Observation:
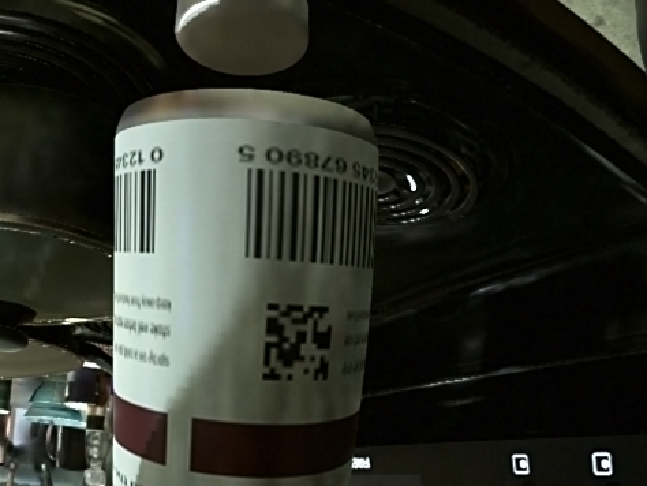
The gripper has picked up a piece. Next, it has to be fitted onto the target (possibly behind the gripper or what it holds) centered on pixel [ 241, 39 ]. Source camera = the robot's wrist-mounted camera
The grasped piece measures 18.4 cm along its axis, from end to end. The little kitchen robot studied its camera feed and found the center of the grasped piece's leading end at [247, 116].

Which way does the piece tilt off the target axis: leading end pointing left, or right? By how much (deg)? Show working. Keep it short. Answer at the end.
Leading end at [247, 116]
50 mm back along its center line: [239, 350]
If it were straight, that would be at [233, 345]
The difference has a component of 7.6 px right
At about 5.09 px/mm, that's 7.6 / 5.09 = 1.5 mm
Its rear end leans asin(1.5 / 50) = 2° that way, so its leading end points left
Answer: left, 2 deg

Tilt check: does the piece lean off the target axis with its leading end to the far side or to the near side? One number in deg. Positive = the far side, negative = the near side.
-23

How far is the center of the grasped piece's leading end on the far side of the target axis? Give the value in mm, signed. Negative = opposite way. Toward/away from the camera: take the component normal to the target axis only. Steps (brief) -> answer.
Leading end at [247, 116], target at [241, 39]
Gap along the axis ≈ 11.6 mm
Pushed straight on, it lands at [249, 73]
Its miss has a component of 33.6 px to the far side
Scale that way ≈ 2.92 px/mm
Offset = 33.6 / 2.92 = 11.5 mm
Answer: 11.5

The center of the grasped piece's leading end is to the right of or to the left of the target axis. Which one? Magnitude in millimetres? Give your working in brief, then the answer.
Leading end at [247, 116], target at [241, 39]
Gap along the axis ≈ 11.6 mm
Pushed straight on, it lands at [249, 73]
Its miss has a component of 8.2 px right
Scale that way ≈ 4.98 px/mm
Offset = 8.2 / 4.98 = 1.6 mm
Answer: right, 1.6 mm

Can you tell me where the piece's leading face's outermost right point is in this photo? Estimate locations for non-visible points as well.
[370, 127]
